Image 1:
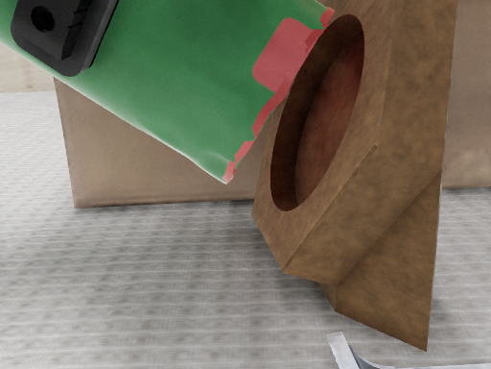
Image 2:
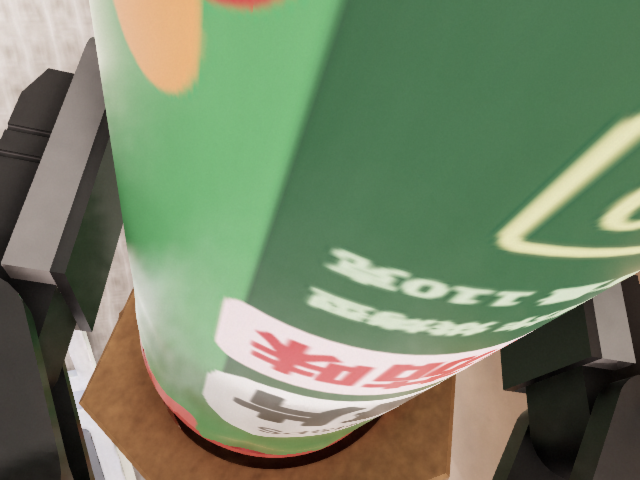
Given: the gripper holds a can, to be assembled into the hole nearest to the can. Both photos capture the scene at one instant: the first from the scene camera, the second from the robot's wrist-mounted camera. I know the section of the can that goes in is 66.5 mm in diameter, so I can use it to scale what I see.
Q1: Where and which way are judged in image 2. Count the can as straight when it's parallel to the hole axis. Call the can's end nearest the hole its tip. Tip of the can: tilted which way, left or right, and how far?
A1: 13.9° to the left
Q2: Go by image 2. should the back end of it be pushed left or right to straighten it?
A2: left
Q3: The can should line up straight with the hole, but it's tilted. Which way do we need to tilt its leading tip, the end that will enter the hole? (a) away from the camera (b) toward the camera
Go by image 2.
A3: b
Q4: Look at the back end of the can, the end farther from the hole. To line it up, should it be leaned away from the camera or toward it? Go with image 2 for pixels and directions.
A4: Away
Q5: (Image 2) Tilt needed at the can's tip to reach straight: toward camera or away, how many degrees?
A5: Toward, 12.3°
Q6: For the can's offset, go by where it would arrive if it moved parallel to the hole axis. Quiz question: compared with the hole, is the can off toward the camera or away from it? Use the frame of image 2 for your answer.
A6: Toward it
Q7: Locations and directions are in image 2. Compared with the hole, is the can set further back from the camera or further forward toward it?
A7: Further forward
